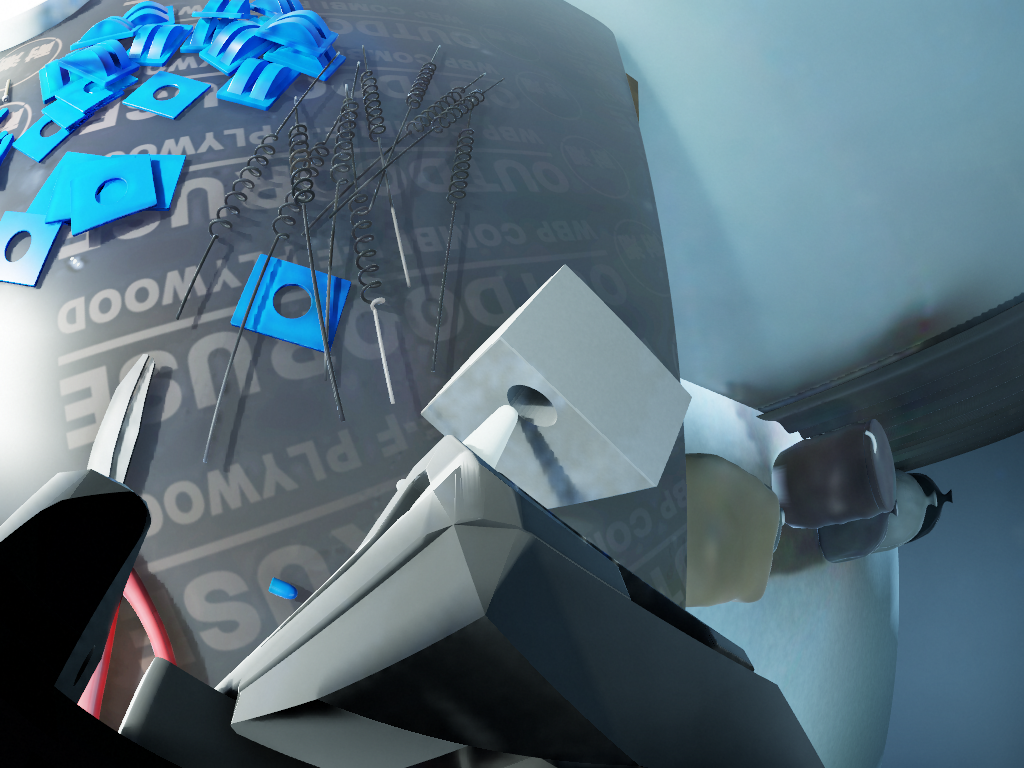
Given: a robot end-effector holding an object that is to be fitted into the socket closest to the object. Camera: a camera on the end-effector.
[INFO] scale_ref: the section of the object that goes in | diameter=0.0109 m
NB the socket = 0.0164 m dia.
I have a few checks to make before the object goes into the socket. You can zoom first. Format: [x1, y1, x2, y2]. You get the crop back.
[470, 360, 610, 500]
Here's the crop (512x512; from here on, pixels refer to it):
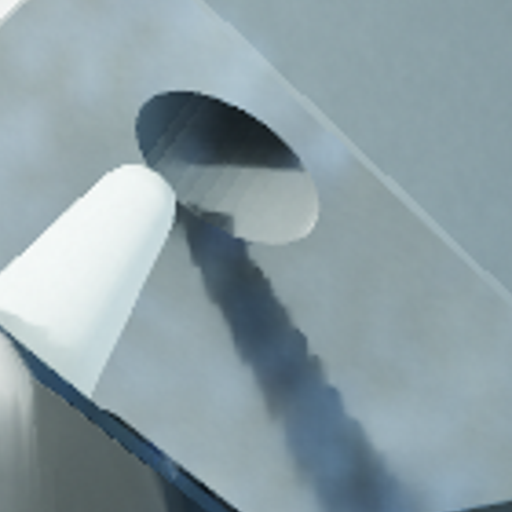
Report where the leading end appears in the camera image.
(151, 181)
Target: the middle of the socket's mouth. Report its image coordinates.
(225, 169)
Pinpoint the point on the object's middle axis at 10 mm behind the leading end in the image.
(86, 272)
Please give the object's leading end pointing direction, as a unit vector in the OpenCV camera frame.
[0.50, -0.66, 0.56]
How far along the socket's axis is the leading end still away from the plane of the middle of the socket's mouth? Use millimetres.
2.5 mm
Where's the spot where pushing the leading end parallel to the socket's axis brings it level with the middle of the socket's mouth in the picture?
(167, 160)
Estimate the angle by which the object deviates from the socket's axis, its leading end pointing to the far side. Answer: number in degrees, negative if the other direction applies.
0
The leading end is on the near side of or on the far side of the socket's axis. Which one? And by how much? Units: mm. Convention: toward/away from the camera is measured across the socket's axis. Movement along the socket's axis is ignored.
3.9 mm to the far side
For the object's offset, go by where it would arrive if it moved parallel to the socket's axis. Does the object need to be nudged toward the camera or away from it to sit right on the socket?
Toward it
